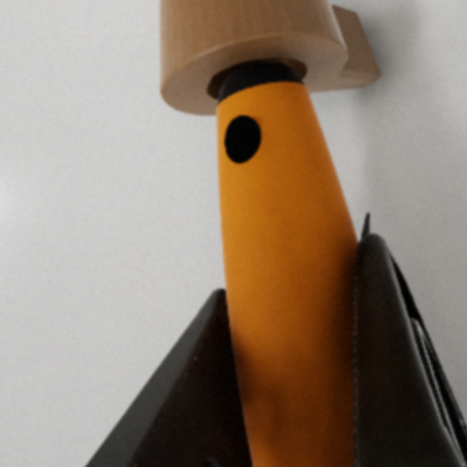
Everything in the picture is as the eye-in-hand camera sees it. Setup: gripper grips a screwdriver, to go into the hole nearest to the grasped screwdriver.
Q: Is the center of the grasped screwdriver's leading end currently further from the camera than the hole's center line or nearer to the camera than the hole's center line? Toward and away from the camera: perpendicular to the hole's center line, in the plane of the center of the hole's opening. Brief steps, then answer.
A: Leading end at [258, 76], hole at [258, 81]
Gap along the axis ≈ 1.5 mm
Pushed straight in, it lands at [257, 70]
Its miss has a component of 10.8 px nearer to the camera
Scale that way ≈ 1.46 px/mm
Offset = 10.8 / 1.46 = 7.4 mm
Final answer: Nearer

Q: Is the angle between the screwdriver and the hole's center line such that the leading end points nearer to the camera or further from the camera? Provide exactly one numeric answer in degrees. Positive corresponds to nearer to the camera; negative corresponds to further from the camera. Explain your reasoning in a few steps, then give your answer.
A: Leading end at [258, 76]
50 mm back along its center line: [311, 358]
If it were straight, that would be at [310, 359]
The difference has a component of 0.4 px further from the camera
At about 1.28 px/mm, that's 0.4 / 1.28 = 0.3 mm
Its back end leans asin(0.3 / 50) = 0° that way
Final answer: 0

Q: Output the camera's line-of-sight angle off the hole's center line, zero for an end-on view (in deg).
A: 69 degrees

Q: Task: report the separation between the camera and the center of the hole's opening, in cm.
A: 10.6 cm

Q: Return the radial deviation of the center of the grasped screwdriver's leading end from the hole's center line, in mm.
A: 7.4 mm
